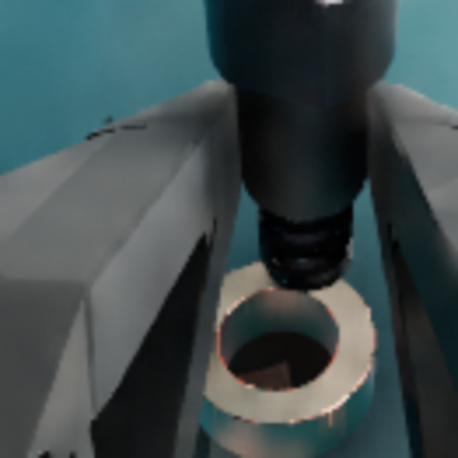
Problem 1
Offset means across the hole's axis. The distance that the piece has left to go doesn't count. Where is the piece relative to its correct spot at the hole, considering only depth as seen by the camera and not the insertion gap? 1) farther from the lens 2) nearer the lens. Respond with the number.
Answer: 1
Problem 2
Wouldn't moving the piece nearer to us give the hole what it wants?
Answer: Yes
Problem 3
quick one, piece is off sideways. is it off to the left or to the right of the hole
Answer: to the right
